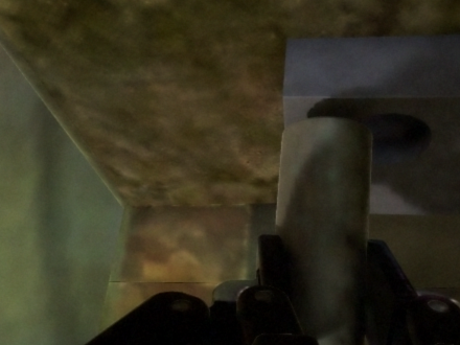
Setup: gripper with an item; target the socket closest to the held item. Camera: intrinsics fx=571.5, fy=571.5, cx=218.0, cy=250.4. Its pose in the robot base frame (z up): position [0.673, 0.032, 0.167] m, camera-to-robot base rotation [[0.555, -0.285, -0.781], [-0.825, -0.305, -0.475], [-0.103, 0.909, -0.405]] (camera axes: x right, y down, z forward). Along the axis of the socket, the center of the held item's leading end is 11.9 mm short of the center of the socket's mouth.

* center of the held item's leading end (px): [326, 135]
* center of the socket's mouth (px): [385, 140]
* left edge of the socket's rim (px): [340, 142]
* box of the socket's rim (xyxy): [340, 113, 431, 164]
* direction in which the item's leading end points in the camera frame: [0.09, -0.97, 0.21]
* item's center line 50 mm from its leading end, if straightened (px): [322, 284]
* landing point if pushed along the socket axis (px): [327, 104]
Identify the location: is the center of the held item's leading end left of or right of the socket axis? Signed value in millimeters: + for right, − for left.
-19
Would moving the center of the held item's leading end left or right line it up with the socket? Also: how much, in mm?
right, 19 mm
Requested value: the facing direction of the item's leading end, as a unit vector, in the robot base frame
[0.17, 0.12, -0.98]
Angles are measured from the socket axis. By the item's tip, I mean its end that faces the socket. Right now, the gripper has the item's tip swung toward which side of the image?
Right
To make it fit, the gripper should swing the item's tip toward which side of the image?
Left
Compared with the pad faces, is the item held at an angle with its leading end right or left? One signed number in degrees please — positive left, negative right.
-2
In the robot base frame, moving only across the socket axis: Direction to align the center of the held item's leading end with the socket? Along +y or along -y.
-y
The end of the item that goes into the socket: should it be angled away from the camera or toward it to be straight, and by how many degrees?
Away from the camera, 12°
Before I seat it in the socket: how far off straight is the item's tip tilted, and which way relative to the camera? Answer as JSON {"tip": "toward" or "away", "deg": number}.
{"tip": "toward", "deg": 12}
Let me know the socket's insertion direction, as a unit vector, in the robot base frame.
[0.00, 0.00, -1.00]
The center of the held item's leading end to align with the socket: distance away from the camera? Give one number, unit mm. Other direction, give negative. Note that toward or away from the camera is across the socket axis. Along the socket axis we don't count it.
+21
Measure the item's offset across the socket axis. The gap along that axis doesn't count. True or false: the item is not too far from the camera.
True
